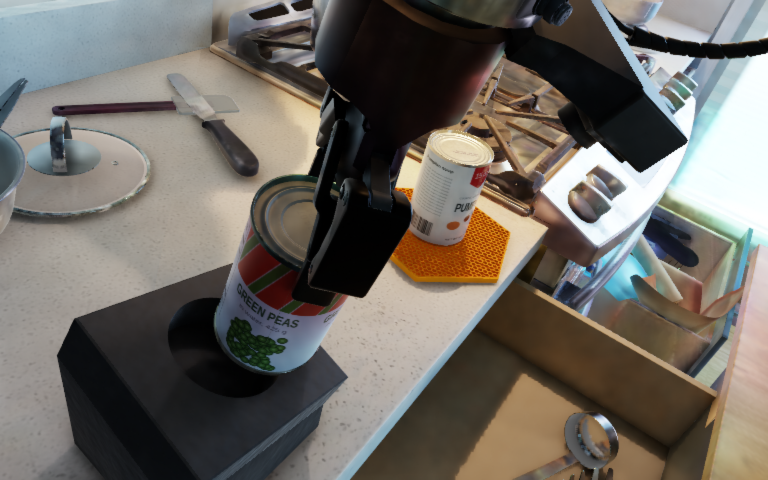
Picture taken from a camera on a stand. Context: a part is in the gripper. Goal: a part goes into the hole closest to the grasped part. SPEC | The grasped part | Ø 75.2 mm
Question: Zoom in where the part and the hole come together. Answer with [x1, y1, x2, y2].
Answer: [90, 130, 430, 470]
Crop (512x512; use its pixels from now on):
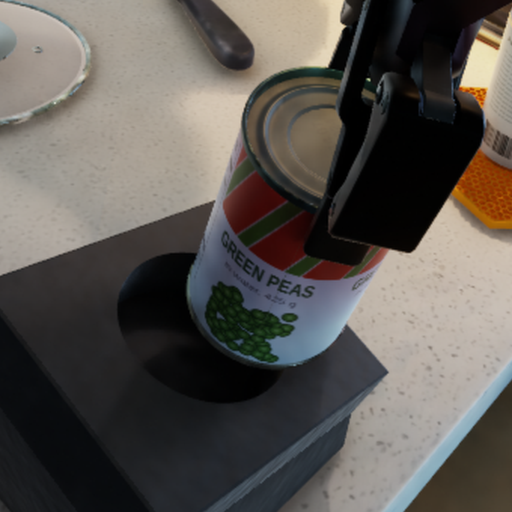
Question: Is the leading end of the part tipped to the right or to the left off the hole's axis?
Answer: Right
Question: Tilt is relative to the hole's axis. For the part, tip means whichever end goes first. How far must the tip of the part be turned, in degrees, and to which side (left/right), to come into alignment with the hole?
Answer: 7 degrees, left
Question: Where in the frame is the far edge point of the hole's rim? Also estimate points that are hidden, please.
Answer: (245, 273)
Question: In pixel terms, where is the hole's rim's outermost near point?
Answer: (162, 383)
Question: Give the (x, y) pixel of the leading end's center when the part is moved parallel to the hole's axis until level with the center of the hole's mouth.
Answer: (257, 312)
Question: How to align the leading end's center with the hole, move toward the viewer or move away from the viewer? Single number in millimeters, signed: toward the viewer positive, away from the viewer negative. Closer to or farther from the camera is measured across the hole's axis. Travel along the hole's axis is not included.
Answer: 23.1
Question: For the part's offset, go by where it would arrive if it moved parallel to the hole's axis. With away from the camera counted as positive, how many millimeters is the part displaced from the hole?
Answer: 23.1 mm
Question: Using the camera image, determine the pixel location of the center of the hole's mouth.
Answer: (207, 323)
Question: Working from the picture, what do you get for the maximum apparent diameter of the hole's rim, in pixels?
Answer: 182 px
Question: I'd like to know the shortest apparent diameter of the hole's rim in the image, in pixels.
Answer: 137 px
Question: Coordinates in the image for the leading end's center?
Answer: (269, 295)
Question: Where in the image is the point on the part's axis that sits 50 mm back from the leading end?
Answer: (298, 233)
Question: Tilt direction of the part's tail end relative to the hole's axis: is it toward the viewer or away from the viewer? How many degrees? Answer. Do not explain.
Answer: Toward, 13°
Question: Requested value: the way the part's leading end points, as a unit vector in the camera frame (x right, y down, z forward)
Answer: [-0.38, 0.63, 0.68]
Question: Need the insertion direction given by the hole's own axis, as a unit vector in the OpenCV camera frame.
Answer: [-0.54, 0.67, 0.50]
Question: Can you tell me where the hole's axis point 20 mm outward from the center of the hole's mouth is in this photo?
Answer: (226, 296)
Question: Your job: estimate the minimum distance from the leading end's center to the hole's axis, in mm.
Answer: 27.7 mm
